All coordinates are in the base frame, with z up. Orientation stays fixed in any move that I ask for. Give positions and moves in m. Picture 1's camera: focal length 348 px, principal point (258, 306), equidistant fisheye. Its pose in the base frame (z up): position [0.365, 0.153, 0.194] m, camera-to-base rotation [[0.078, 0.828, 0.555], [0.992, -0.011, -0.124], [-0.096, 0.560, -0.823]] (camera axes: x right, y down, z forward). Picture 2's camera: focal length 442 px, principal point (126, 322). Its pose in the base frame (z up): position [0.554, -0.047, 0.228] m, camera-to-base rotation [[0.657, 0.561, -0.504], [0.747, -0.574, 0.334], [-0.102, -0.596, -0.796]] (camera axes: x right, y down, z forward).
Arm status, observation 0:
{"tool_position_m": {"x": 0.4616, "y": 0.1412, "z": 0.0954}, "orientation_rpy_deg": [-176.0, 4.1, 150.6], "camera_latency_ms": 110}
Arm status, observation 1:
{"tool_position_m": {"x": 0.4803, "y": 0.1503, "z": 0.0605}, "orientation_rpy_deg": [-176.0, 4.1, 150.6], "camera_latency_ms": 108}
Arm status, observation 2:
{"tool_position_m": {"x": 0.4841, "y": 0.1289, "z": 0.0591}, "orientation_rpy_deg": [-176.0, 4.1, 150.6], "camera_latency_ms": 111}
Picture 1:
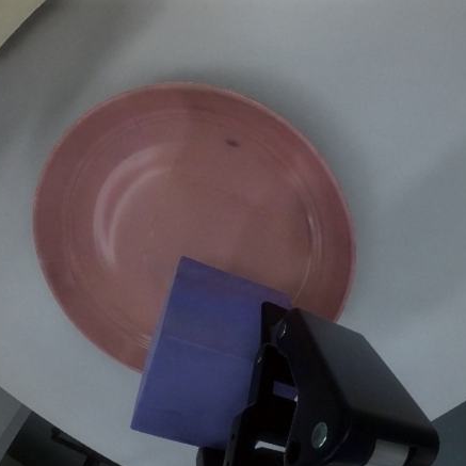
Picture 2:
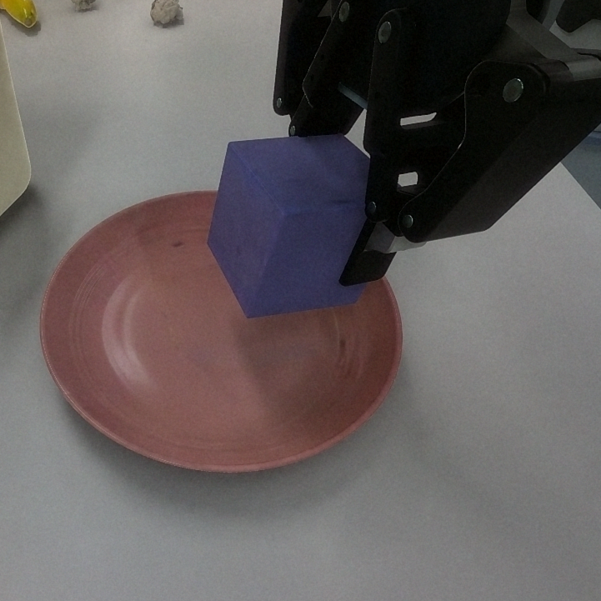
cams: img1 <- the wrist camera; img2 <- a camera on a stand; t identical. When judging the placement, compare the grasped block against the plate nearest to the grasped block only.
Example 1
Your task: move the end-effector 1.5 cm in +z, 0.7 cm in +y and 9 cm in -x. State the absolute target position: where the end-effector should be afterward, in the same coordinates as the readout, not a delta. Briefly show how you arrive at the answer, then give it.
Now at {"x": 0.4841, "y": 0.1289, "z": 0.0591}
Move by {"x": -0.0900, "y": 0.0070, "z": 0.0150}
x: 0.4841 - 0.0900 = 0.3941
y: 0.1289 + 0.0070 = 0.1359
z: 0.0591 + 0.0150 = 0.0741
Final answer: {"x": 0.3941, "y": 0.1359, "z": 0.0741}

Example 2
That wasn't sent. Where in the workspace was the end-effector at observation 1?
{"x": 0.4803, "y": 0.1503, "z": 0.0605}

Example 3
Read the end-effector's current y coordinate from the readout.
0.1289 m
